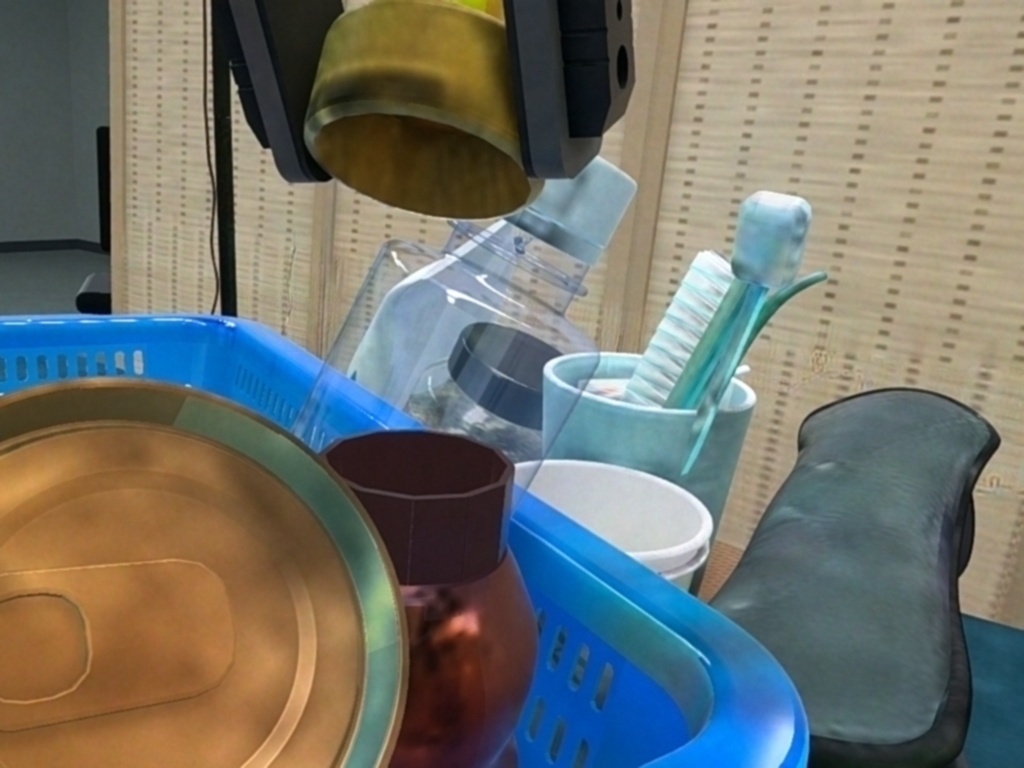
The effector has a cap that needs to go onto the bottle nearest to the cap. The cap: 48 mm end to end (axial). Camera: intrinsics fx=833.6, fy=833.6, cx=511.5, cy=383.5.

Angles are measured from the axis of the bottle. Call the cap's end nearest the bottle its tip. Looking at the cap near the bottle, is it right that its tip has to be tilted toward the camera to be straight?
No
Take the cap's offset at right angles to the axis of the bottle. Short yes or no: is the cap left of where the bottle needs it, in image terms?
Yes
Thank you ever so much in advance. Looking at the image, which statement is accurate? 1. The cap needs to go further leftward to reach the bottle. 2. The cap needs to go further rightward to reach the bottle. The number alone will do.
2
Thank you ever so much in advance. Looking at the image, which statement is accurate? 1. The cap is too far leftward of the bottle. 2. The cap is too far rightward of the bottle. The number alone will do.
1
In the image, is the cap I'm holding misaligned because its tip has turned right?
No
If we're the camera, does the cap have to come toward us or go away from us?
toward us
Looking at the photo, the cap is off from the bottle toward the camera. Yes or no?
No
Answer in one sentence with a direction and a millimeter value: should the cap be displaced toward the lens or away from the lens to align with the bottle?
It should be displaced 4 mm toward the lens.
